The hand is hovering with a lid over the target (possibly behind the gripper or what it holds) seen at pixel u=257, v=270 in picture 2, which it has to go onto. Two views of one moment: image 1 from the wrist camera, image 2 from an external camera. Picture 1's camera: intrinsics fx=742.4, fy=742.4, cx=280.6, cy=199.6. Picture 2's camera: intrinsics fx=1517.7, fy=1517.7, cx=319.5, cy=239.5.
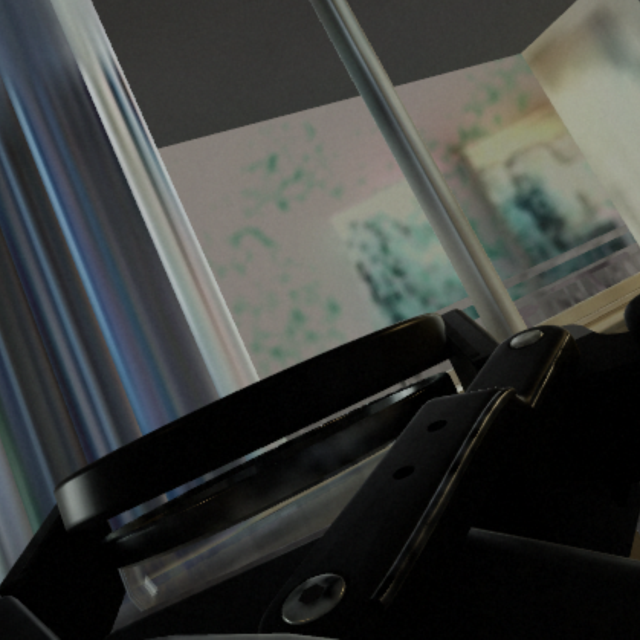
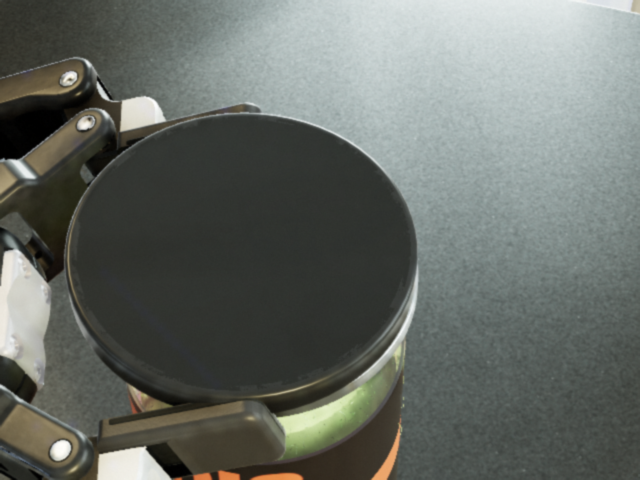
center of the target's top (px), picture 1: (276, 452)
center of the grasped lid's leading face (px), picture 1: (271, 441)
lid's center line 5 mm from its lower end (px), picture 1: (261, 417)
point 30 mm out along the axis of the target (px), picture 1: (217, 317)
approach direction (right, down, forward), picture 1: [0.42, 0.87, -0.25]
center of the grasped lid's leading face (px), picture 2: (242, 266)
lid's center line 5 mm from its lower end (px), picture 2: (242, 254)
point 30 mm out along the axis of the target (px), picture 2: (252, 191)
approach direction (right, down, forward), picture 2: [0.01, 0.60, 0.80]
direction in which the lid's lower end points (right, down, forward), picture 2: [-0.01, 0.59, 0.81]
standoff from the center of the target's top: 2 mm
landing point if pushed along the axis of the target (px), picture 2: (243, 272)
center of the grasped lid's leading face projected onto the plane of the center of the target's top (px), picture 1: (276, 453)
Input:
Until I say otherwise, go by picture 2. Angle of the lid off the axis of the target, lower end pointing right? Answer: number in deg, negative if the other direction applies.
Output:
-1
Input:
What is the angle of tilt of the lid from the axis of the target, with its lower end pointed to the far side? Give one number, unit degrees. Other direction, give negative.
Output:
1
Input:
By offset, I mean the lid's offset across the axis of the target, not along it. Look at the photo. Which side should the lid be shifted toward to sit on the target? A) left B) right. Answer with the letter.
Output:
B
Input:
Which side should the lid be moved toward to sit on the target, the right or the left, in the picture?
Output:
right
